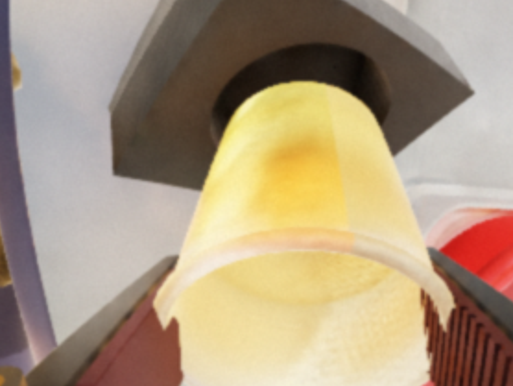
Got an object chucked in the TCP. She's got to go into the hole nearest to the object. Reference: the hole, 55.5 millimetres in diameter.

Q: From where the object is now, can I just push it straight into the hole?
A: Not yet. Tilt the object's tail end 9.7 degrees right and 16.9 degrees to the far side, pivoting on its leading end. Move the object 3.1 mm right. Then push it straight in.
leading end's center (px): (303, 147)
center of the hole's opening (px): (303, 116)
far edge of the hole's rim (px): (321, 168)
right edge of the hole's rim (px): (390, 90)
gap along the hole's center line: 11.0 mm
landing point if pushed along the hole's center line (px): (294, 122)
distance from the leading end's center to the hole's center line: 3.5 mm
